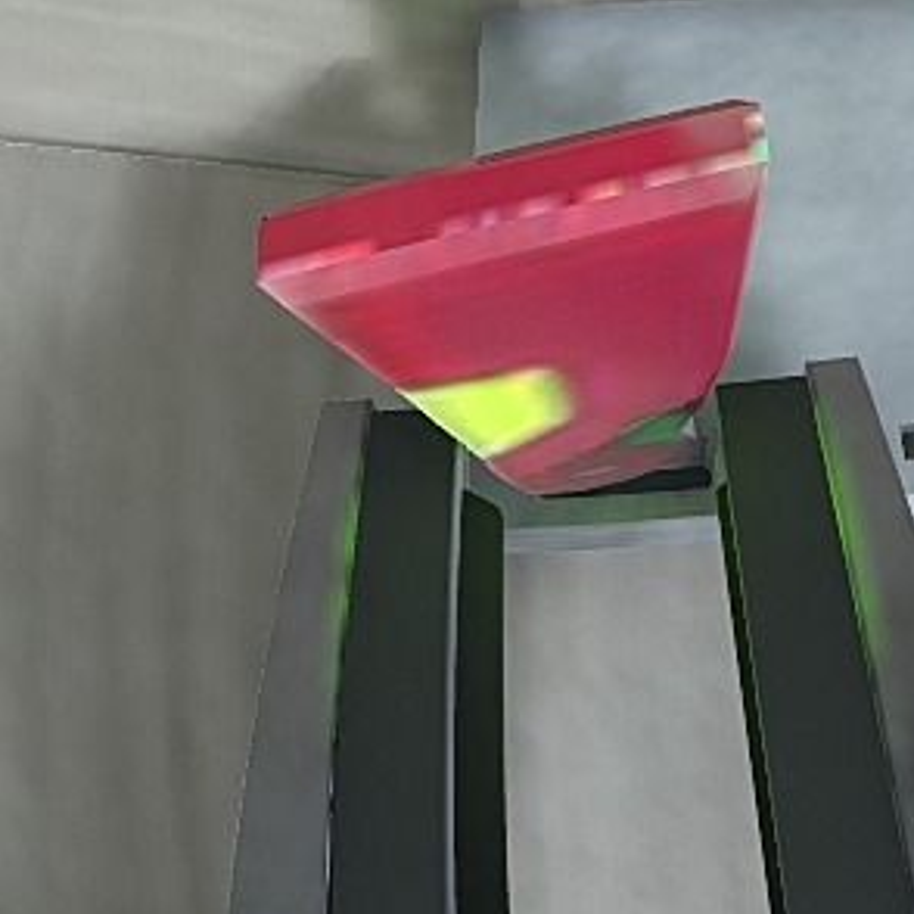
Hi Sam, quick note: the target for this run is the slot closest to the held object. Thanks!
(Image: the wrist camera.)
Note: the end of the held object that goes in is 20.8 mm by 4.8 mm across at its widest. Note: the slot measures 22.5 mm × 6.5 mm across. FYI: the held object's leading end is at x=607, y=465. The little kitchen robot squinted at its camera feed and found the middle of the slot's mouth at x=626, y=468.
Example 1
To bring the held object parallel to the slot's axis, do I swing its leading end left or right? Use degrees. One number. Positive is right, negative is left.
0
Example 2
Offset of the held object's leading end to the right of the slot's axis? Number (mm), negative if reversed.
-2
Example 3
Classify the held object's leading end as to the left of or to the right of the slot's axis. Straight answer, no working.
Left
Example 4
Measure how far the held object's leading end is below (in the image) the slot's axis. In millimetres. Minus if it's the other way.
1
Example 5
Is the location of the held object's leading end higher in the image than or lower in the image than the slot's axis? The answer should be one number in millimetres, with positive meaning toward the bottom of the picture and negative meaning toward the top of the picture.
1
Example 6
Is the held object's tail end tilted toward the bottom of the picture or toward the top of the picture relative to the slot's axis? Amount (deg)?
Down, 3°
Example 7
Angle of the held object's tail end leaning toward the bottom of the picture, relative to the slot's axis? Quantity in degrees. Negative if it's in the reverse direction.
3
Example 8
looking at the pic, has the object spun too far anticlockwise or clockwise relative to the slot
anticlockwise
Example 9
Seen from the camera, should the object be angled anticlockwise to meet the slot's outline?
No
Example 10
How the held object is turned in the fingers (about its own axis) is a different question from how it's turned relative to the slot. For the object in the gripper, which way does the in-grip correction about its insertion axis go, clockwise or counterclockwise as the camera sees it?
clockwise
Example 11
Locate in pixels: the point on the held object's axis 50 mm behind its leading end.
x=555, y=339
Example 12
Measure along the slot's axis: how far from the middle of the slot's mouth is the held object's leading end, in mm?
Hard to tell when looking along the axis: probably 2 to 14 mm. A side view would settle it.
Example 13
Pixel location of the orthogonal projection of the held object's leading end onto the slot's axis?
x=625, y=462
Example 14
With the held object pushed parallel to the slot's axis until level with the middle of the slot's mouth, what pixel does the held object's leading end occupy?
x=609, y=471
